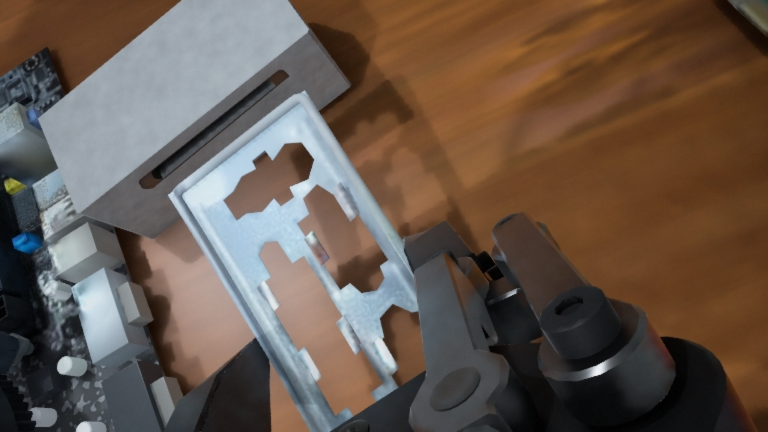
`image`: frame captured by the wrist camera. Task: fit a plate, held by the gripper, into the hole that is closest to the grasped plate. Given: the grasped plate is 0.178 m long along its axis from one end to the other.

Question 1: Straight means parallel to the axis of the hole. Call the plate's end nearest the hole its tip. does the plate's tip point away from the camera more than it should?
no

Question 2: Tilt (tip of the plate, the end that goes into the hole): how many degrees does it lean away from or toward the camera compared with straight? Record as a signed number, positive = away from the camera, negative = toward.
-13.2°

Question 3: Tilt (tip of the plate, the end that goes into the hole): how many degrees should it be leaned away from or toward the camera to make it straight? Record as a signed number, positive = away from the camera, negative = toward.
13.2°

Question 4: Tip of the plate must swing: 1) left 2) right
2

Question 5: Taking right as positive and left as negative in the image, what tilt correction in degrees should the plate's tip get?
2.1°

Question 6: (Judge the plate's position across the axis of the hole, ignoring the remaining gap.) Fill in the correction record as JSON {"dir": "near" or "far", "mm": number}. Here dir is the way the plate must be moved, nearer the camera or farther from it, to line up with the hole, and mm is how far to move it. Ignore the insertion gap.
{"dir": "far", "mm": 25}
